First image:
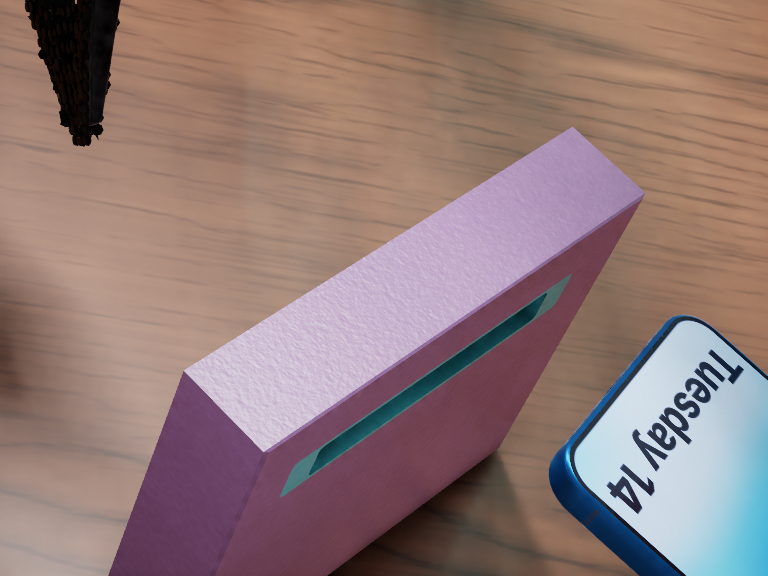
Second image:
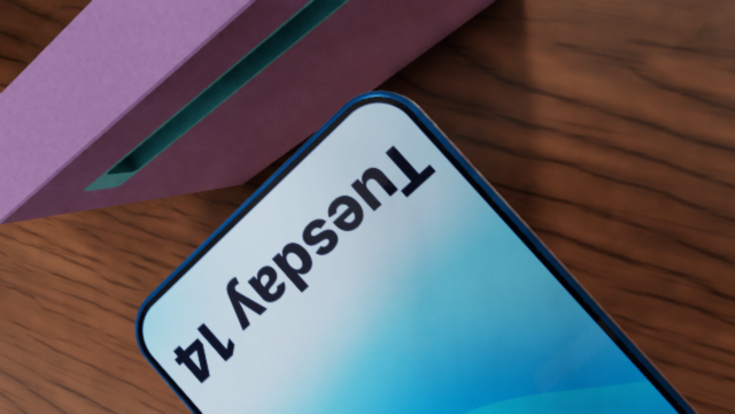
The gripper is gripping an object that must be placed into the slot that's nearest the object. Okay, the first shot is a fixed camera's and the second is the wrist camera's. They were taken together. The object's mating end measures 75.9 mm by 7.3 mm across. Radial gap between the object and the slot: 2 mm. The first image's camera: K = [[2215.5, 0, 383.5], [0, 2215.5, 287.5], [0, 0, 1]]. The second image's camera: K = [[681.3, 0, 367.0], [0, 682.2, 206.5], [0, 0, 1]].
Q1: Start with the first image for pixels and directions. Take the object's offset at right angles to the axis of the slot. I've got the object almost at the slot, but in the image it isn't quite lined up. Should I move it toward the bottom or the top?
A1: bottom
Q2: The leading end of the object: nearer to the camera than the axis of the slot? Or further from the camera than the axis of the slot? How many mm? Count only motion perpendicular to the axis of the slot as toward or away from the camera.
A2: Nearer, 16.3 mm
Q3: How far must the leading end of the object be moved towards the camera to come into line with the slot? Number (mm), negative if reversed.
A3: -16.3
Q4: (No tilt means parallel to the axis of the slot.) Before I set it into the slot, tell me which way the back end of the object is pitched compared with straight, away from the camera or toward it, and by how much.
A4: Away from the camera by 12°
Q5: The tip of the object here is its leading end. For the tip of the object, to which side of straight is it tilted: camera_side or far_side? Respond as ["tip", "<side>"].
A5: ["tip", "camera_side"]
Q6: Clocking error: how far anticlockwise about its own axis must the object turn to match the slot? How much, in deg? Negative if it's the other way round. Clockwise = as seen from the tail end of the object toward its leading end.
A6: +11
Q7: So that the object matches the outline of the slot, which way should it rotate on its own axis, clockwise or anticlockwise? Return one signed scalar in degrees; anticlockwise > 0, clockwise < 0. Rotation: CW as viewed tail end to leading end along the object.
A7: +11
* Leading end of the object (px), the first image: (612, 385)
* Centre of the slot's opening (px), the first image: (433, 380)
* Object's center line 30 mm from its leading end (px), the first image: (715, 477)
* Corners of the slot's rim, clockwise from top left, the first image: (320, 448), (549, 290), (533, 318), (307, 477)
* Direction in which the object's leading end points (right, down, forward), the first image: [-0.74, -0.67, 0.07]
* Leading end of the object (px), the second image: (246, 202)
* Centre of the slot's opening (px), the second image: (219, 91)
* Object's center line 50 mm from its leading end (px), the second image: (414, 392)
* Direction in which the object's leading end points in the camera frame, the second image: [-0.67, -0.74, 0.04]
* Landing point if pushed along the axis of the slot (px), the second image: (166, 58)
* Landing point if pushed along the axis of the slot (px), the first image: (503, 281)
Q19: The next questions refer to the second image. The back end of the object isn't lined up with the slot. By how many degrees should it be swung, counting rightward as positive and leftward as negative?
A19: -12°
